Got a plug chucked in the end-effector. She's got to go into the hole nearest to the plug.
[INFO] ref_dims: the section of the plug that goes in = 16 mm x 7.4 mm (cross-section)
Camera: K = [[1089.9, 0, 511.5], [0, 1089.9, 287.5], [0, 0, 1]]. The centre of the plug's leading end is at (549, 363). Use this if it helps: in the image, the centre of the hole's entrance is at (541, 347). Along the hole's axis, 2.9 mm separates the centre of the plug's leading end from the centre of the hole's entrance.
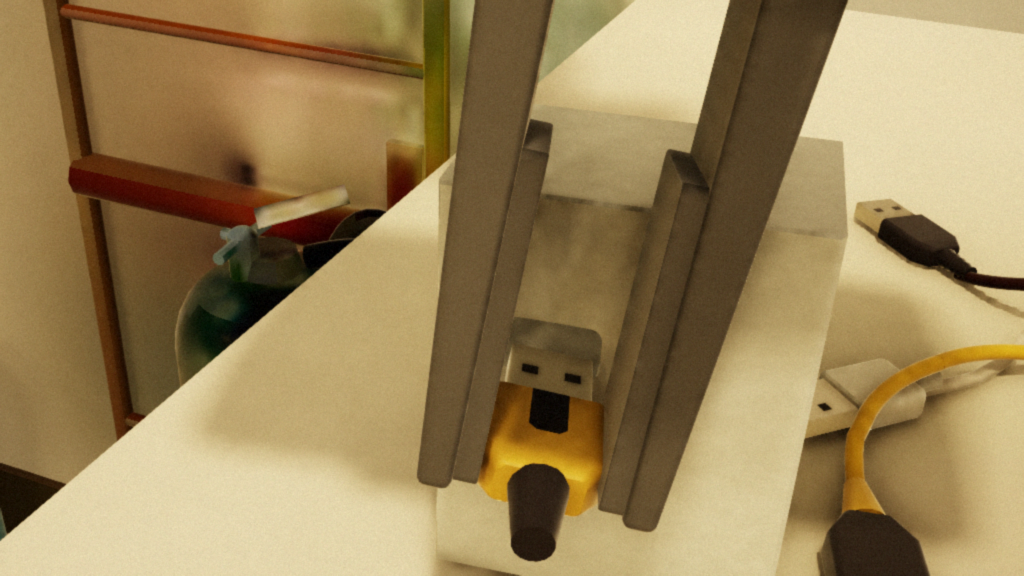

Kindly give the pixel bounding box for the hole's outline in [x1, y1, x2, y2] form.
[483, 311, 603, 382]
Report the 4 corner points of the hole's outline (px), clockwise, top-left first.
(485, 311), (603, 330), (598, 382), (483, 362)
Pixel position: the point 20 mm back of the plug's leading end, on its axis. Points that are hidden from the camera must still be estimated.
(542, 445)
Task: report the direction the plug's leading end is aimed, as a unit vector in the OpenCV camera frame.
[0.08, -0.47, 0.88]
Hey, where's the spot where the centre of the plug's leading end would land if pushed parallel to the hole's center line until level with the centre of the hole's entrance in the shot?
(554, 353)
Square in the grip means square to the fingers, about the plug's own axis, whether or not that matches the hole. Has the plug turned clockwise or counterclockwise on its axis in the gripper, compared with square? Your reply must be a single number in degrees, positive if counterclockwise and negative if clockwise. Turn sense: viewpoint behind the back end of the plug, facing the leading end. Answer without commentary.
-1
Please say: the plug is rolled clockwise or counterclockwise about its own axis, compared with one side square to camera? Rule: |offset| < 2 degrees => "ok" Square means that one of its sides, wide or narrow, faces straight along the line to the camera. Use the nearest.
clockwise
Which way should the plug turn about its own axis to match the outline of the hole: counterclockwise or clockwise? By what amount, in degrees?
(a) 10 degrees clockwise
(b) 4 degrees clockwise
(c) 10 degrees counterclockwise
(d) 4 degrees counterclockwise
c
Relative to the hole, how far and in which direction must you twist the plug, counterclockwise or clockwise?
Twist it 10° counterclockwise.
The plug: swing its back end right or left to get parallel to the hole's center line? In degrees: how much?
8 degrees left
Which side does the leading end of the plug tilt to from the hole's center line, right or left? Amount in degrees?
8 degrees left
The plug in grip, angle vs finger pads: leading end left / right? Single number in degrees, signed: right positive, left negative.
-1
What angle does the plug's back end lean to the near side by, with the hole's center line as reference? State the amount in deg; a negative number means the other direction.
4
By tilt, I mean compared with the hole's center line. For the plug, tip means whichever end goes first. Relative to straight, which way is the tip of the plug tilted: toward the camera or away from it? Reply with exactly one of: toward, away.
away
